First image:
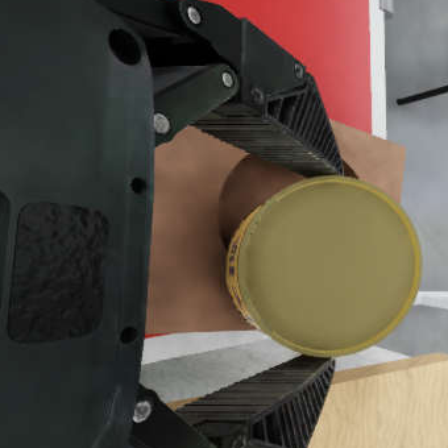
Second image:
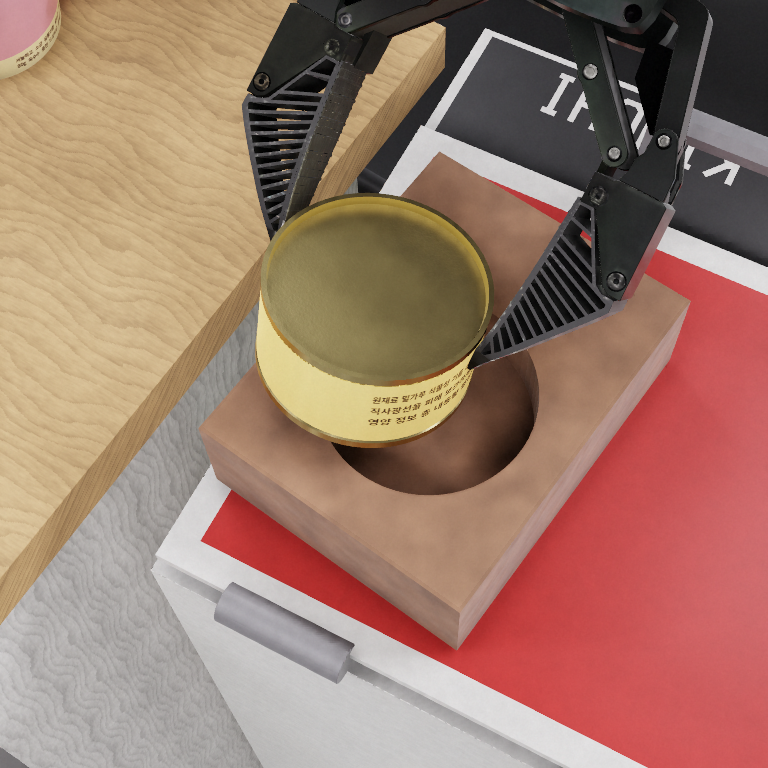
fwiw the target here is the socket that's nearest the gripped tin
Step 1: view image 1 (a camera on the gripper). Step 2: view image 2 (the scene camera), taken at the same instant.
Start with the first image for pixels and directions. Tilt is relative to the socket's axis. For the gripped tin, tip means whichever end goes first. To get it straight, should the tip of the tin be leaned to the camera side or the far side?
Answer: Lean it 10.9° to the camera side.

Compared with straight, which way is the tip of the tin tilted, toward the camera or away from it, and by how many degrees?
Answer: Away from the camera, 10.9°

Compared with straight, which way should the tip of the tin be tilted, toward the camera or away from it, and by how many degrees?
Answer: Toward the camera, 10.9°

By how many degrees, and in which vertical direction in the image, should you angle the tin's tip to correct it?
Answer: 3.4° up

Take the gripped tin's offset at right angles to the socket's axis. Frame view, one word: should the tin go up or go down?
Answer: up

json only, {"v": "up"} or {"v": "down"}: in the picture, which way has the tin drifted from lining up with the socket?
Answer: {"v": "down"}

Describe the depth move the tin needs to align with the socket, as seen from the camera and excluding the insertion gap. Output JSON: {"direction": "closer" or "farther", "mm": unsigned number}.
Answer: {"direction": "closer", "mm": 1.7}

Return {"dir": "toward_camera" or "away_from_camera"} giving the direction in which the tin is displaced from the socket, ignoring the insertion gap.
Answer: {"dir": "away_from_camera"}

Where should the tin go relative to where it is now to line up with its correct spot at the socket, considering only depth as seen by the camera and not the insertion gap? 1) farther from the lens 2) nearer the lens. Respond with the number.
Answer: 2
